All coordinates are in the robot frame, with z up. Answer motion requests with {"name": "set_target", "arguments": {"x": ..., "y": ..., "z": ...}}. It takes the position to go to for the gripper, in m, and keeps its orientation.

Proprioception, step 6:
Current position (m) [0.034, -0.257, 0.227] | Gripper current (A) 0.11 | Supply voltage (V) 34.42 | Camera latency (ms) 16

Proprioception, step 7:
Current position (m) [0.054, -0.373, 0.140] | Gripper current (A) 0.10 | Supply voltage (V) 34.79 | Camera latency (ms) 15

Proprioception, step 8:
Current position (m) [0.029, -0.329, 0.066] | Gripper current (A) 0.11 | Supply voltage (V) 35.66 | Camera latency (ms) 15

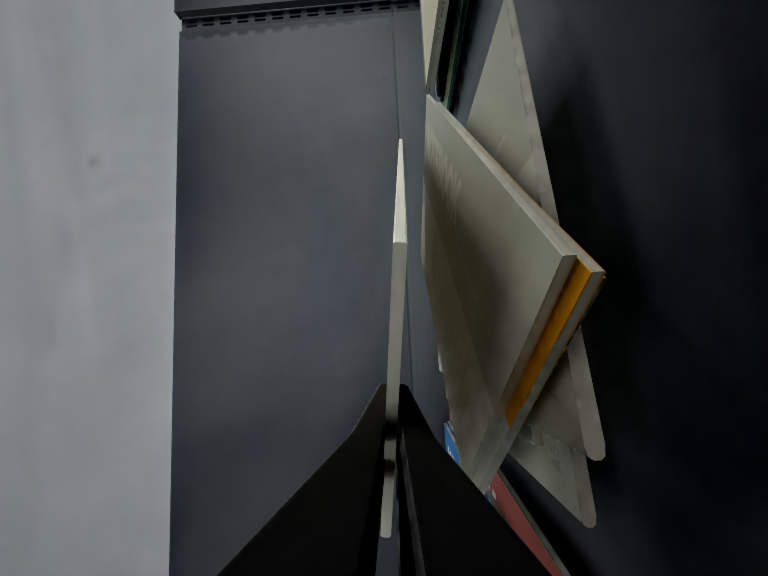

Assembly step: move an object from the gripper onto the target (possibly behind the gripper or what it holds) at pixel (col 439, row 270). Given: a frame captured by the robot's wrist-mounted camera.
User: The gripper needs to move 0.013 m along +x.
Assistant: {"name": "set_target", "arguments": {"x": 0.042, "y": -0.329, "z": 0.066}}
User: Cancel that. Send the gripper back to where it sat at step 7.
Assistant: {"name": "set_target", "arguments": {"x": 0.054, "y": -0.373, "z": 0.140}}
